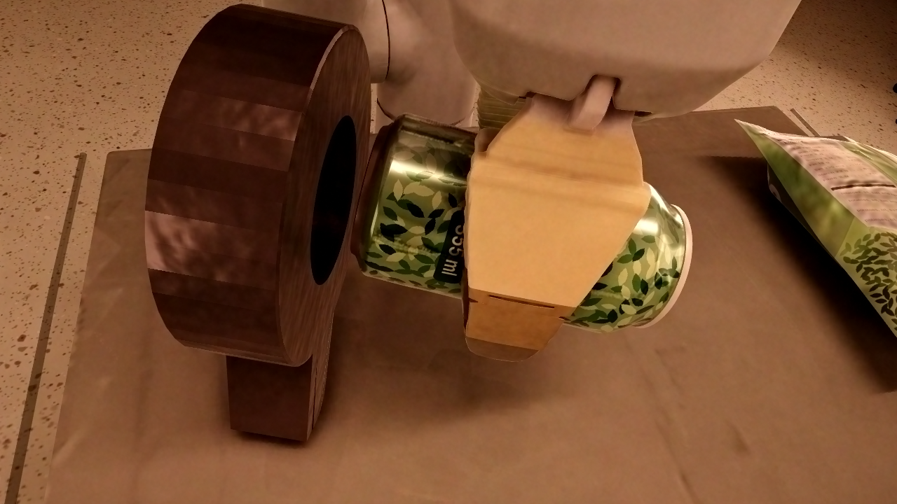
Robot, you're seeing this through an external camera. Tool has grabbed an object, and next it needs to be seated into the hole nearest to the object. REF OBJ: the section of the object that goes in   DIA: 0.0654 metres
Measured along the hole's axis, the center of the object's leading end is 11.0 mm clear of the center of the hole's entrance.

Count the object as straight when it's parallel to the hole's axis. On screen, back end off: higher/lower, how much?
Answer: Lower, 4°
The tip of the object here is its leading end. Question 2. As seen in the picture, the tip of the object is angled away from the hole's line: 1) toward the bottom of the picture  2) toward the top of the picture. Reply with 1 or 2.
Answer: 2
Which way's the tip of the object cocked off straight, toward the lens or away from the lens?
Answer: Toward
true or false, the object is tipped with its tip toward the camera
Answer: true
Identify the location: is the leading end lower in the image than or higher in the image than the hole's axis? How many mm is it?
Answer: Higher, 6.8 mm
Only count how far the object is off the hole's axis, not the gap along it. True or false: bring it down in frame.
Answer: True
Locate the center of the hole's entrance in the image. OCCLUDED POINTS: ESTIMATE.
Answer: (336, 201)
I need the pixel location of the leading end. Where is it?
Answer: (366, 189)
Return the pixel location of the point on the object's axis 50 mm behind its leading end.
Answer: (488, 222)
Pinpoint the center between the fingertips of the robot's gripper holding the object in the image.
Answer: (507, 269)
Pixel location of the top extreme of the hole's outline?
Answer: (350, 117)
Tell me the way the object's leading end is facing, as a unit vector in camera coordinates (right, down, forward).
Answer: [-0.96, -0.25, -0.11]
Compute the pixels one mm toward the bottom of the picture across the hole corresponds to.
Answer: 2.5
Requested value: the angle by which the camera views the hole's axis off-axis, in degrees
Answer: 78 deg
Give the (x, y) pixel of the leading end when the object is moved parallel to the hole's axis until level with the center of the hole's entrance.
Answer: (338, 184)
